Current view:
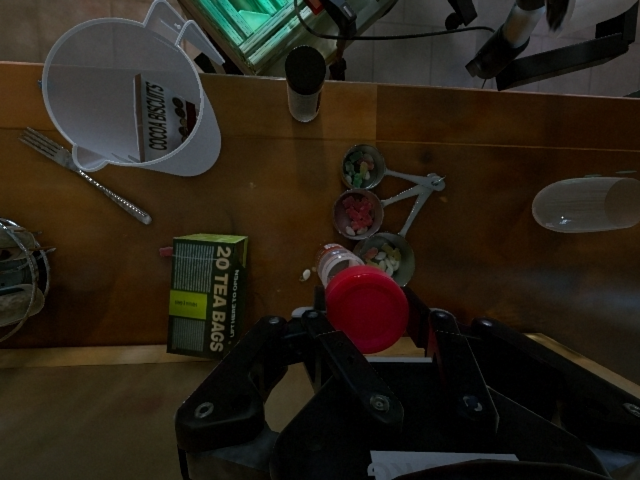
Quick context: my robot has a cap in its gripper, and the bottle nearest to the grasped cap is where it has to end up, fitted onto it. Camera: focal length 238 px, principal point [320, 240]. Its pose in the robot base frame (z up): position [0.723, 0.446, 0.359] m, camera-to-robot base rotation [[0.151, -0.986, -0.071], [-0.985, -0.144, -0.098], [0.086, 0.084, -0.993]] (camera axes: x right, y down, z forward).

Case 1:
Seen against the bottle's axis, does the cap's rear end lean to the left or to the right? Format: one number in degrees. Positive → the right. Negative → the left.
-5
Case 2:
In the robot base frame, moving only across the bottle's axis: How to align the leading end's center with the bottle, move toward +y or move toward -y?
-y
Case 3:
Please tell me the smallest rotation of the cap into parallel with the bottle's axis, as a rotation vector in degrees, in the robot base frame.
[4, 4, 0]
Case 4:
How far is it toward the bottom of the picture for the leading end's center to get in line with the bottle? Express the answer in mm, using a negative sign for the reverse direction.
6
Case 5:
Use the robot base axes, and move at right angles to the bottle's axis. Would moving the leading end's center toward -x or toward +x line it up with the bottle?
-x
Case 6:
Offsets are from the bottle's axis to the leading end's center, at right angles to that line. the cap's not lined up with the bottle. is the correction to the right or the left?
to the right
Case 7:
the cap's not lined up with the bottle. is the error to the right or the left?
to the left
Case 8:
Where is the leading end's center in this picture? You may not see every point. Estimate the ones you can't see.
[361, 302]
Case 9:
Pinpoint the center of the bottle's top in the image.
[345, 277]
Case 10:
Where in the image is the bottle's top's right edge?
[367, 276]
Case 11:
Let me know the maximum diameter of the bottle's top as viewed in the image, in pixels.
45
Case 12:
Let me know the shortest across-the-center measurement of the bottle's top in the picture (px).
43
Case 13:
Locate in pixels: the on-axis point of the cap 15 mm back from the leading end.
[365, 312]
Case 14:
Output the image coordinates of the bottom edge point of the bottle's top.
[345, 299]
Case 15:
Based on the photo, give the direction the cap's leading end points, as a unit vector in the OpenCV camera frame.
[0.00, -0.14, 0.99]
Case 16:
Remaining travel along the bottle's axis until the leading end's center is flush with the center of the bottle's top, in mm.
Can't tell exactly at this size: about 89 to 117 mm. A closer look would settle it.
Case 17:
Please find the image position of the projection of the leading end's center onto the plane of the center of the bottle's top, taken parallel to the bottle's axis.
[338, 272]
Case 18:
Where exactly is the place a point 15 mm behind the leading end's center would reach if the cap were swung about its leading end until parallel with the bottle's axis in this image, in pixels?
[367, 311]
